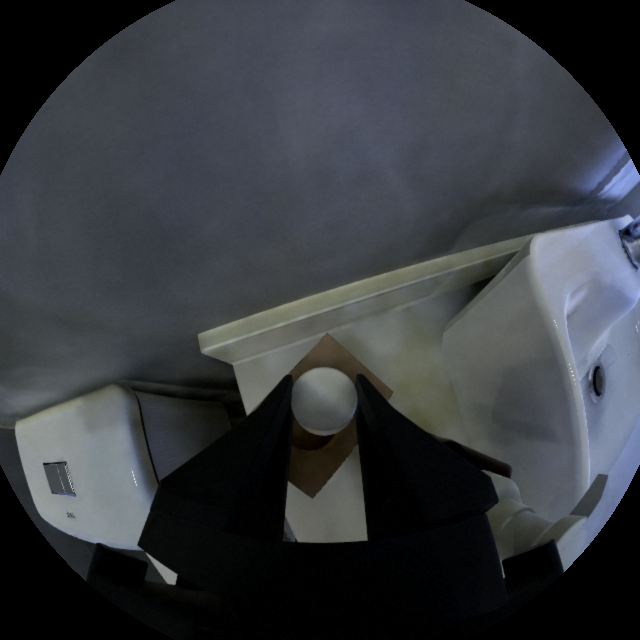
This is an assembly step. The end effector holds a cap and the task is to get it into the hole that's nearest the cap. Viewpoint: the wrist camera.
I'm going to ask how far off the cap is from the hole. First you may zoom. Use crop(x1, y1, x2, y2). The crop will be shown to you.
crop(250, 330, 390, 470)
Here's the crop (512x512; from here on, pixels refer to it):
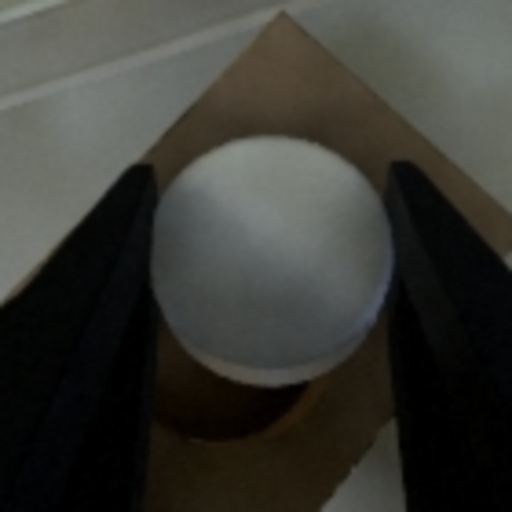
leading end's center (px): [270, 276]
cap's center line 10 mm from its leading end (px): [270, 256]
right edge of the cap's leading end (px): [383, 269]
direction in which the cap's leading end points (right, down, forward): [0.02, 0.57, 0.82]
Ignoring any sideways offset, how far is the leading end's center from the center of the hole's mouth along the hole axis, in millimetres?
Hard to tell from nearly end-on: probably 7 to 22 mm. A side view would help.
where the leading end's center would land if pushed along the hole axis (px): [240, 286]
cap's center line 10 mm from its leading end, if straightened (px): [291, 268]
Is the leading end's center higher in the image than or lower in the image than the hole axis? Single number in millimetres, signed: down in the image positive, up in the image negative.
-8.1
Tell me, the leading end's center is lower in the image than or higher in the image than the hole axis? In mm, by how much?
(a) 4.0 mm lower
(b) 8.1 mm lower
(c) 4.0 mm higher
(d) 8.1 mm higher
d
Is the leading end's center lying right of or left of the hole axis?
right
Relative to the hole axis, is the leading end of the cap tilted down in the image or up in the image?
down
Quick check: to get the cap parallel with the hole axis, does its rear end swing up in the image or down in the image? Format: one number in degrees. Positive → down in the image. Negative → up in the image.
9
